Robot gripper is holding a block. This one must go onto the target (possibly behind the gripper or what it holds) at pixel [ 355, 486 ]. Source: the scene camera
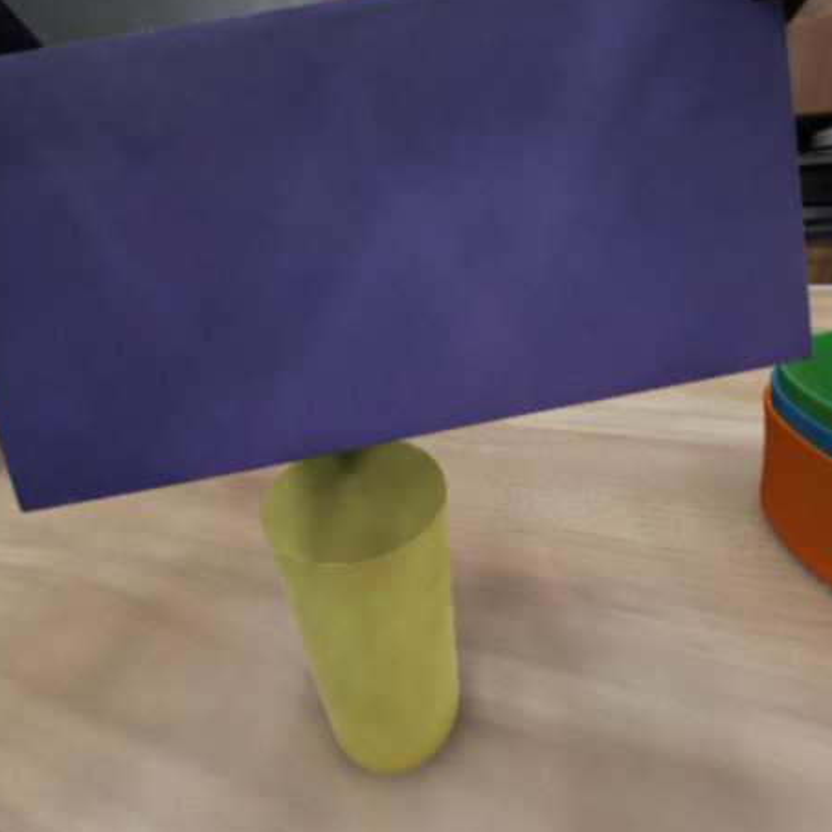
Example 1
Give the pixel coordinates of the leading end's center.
x=418, y=398

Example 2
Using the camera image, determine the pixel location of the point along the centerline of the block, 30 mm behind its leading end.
x=387, y=238

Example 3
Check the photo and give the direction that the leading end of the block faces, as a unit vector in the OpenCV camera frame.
[0.19, 0.98, 0.10]

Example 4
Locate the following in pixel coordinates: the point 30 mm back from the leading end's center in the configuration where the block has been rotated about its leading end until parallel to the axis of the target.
x=403, y=226

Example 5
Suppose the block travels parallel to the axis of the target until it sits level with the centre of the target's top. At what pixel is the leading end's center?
x=425, y=476

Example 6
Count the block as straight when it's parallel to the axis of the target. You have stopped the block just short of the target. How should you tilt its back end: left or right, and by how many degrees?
Right, 4°

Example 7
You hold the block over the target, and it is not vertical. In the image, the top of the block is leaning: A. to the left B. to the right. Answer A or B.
A

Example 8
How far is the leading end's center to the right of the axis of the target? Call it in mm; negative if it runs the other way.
14.7

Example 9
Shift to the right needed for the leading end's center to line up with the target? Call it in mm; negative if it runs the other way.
-14.7

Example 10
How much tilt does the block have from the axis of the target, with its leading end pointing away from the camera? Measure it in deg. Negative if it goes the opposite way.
-23
